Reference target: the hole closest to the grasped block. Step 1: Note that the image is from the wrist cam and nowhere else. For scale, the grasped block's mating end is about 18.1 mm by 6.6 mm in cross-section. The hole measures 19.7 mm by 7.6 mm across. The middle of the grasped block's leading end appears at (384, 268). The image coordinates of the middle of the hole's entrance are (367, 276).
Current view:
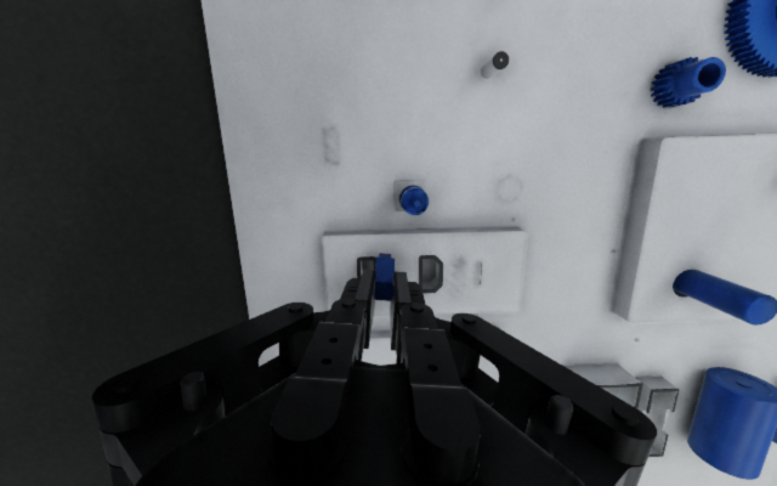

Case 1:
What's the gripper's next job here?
Tilt the grasped block's tail end 5° toward the camera, pivoting on its leading end. Turn it 6° counterclockwise, as seen from its tail end. Move the grasped block 9.2 mm left and 7.7 mm away from the camera. Then guide it straight in.
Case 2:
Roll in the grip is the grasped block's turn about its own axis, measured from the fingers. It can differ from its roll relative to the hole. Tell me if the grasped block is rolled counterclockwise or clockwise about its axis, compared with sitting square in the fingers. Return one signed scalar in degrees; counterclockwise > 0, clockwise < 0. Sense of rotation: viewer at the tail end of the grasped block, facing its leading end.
-1
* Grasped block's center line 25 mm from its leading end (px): (383, 289)
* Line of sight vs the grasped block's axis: 24°
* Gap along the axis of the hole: 6.2 mm
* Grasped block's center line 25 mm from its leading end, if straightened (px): (384, 285)
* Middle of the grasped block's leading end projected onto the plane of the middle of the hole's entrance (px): (383, 264)
